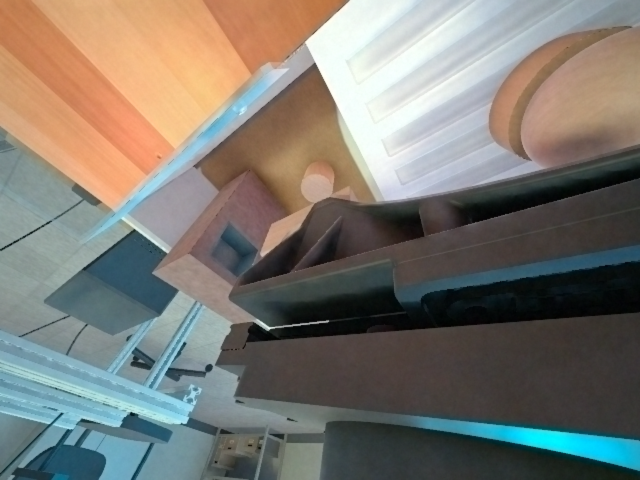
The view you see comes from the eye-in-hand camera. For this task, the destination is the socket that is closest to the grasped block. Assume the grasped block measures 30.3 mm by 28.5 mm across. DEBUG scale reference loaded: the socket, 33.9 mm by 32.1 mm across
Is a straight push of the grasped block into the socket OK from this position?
No. Move the grasped block 12.0 mm toward the top of the picture and 2.1 mm toward the viewer. Then push it straight in.
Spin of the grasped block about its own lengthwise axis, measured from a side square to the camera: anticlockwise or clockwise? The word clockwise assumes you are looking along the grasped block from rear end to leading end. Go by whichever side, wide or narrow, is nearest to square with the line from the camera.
Anticlockwise
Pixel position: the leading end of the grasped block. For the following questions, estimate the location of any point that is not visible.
[279, 252]
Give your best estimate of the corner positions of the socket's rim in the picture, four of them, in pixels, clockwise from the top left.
[229, 222], [258, 250], [244, 283], [209, 255]
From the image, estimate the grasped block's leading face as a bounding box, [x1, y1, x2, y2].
[259, 224, 294, 281]
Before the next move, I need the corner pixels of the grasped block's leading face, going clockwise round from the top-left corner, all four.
[271, 224], [294, 250], [287, 281], [259, 254]
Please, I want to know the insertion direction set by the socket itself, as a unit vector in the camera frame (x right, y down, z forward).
[-0.85, 0.35, 0.39]
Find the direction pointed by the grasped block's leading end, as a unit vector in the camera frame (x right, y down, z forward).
[-0.85, 0.35, 0.38]
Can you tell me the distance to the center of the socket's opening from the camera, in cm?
17.1 cm
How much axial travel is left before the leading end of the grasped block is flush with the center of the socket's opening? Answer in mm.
32.0 mm
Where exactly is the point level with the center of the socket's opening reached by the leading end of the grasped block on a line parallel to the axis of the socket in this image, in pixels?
[245, 266]
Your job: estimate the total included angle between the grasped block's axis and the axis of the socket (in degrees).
0
